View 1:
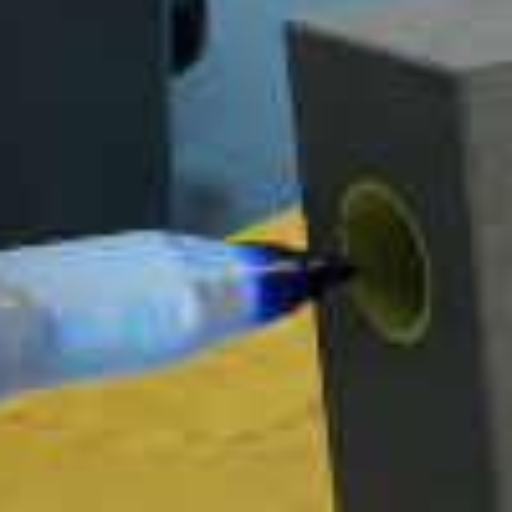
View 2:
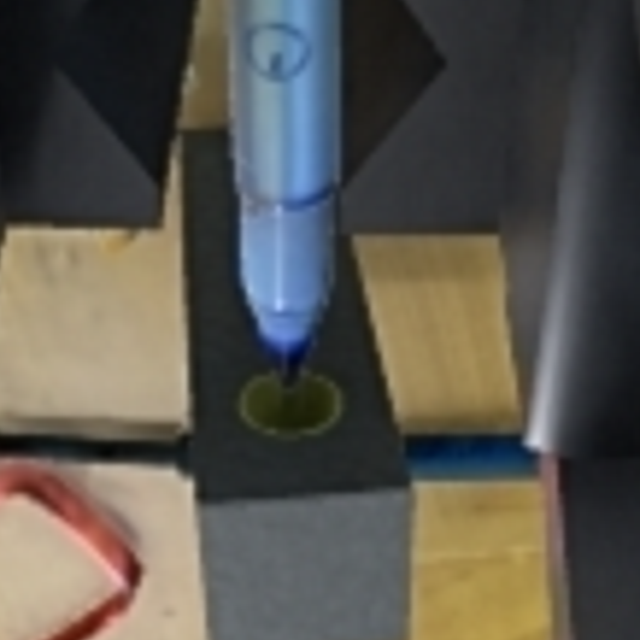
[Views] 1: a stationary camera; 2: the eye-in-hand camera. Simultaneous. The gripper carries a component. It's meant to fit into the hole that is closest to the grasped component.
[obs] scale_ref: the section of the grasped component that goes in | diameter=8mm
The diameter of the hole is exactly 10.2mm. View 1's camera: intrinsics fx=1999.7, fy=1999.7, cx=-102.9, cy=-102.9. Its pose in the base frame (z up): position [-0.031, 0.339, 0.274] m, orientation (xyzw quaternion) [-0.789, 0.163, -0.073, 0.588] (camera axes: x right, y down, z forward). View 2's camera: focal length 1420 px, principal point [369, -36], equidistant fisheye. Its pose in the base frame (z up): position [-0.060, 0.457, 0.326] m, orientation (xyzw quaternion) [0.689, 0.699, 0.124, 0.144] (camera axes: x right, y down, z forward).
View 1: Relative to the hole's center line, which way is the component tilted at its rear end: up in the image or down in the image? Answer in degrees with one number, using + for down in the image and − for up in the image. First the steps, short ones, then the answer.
Leading end at [365, 265]
20 mm back along its center line: [99, 308]
If it were straight, that would be at [102, 334]
The difference has a component of 26.5 px up in the image
At about 15.64 px/mm, that's 26.5 / 15.64 = 1.7 mm
Its rear end leans asin(1.7 / 20) = 5° that way, so its leading end points down in the image
Final answer: -5
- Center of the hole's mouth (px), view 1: [384, 260]
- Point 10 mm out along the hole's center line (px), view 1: [256, 293]
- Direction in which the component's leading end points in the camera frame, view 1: [0.95, -0.08, 0.31]
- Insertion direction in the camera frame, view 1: [0.94, -0.17, 0.31]
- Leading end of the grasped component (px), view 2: [289, 391]
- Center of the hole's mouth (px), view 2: [290, 402]
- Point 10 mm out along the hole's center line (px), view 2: [288, 329]
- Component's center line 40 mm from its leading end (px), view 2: [287, 75]
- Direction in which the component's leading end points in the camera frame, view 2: [-0.03, 0.89, 0.45]
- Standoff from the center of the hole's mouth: 1.6 mm
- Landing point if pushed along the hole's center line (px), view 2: [290, 402]
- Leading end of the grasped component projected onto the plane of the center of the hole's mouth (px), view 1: [385, 260]
